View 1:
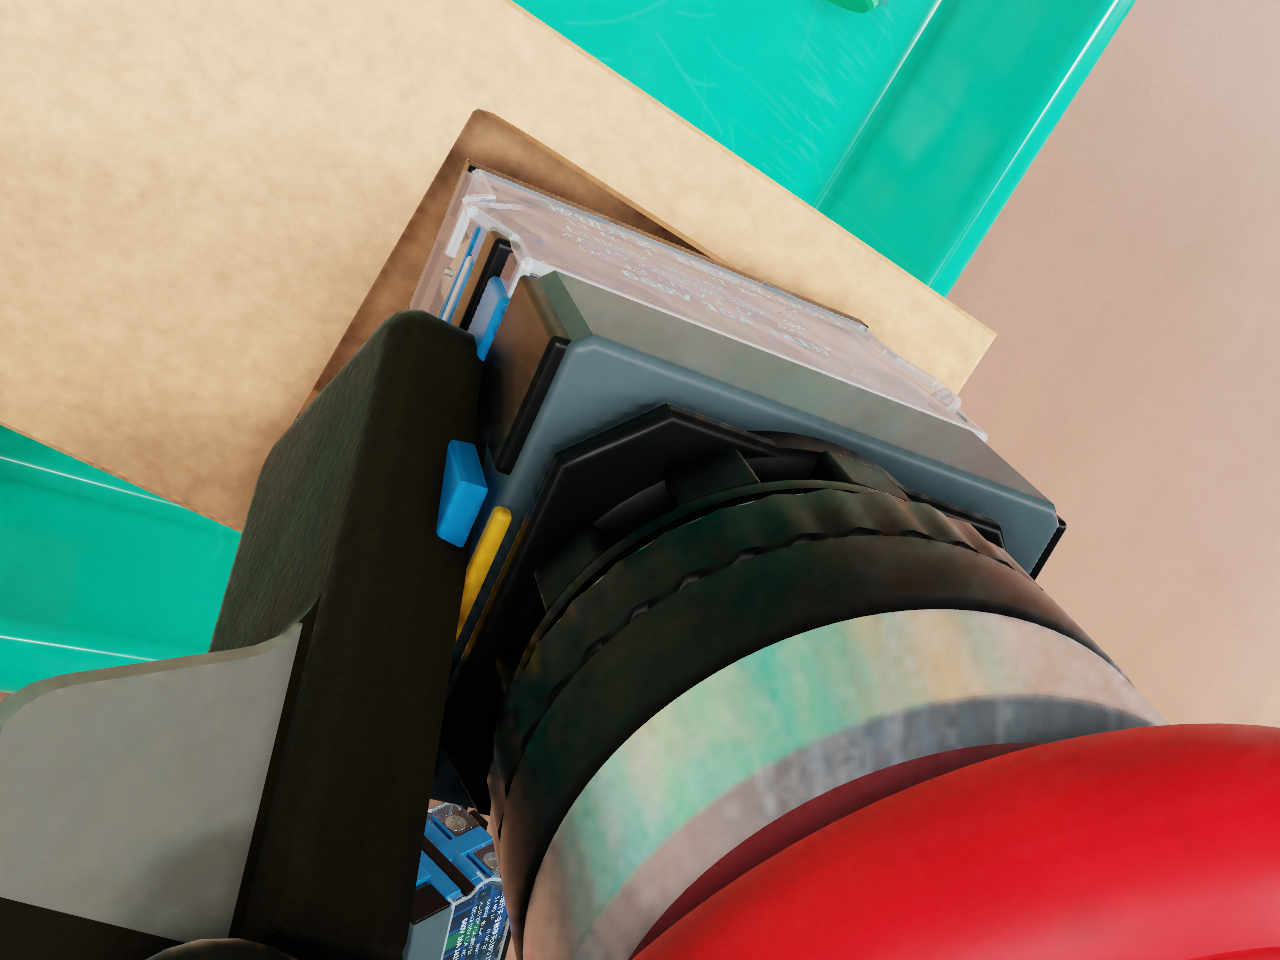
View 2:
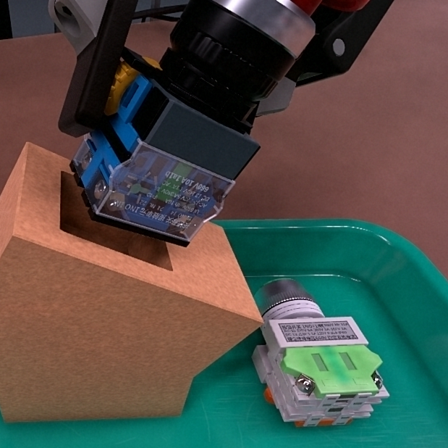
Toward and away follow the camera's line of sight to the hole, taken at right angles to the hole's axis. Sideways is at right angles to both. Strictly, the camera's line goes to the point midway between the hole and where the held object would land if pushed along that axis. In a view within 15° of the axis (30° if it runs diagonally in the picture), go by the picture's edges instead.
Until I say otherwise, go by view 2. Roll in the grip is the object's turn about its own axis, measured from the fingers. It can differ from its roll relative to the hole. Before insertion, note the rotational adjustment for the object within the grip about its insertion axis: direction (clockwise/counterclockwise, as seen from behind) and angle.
Clockwise, 8°

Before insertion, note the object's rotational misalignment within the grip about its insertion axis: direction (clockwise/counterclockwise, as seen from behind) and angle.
Counterclockwise, 8°

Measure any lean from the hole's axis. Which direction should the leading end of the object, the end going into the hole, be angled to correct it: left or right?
left

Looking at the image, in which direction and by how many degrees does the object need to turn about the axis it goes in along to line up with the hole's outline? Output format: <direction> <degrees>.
clockwise 10

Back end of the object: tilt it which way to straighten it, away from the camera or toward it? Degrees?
Toward the camera, 6°

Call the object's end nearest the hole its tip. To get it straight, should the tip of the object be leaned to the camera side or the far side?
Lean it 6° to the far side.

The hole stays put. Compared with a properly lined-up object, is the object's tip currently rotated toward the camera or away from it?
The tip is rotated 6° toward the camera.
